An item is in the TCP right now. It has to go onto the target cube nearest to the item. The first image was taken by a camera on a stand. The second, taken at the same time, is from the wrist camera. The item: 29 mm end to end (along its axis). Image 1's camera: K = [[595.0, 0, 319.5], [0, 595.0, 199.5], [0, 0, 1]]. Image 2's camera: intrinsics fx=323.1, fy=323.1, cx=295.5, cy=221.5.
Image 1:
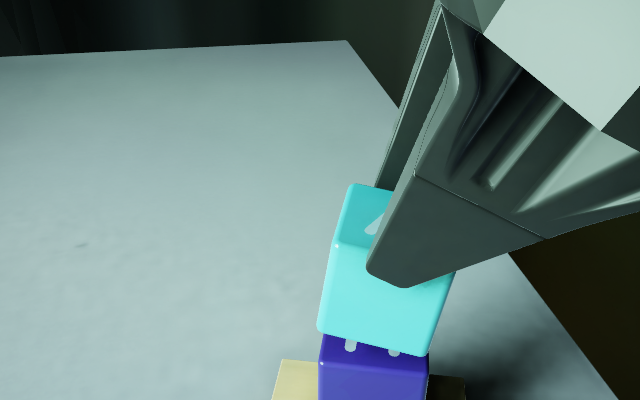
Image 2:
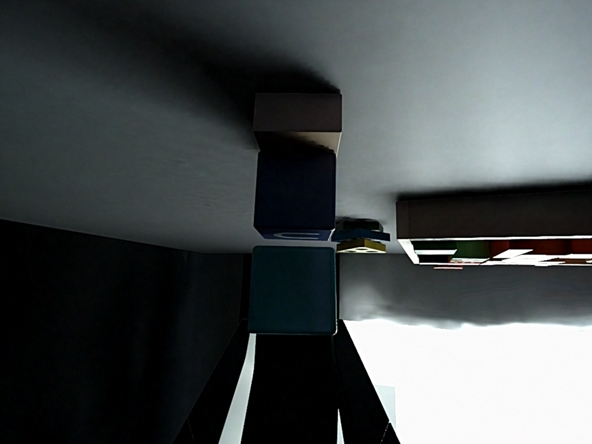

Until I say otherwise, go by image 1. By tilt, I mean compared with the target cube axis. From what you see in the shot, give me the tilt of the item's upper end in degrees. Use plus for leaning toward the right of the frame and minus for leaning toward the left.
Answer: 8°

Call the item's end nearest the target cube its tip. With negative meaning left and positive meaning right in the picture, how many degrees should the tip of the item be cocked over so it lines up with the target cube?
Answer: 8°

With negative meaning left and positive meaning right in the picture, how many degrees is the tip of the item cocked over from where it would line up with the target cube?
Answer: -8°

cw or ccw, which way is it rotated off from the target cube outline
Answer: cw

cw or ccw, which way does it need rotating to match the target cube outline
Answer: ccw

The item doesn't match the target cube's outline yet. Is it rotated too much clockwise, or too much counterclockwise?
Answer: It's rotated too much clockwise.

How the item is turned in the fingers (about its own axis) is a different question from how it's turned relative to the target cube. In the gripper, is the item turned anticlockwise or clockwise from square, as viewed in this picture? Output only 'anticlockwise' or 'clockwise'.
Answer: clockwise

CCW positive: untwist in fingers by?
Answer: +3°

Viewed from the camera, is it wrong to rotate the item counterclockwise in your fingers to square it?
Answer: No
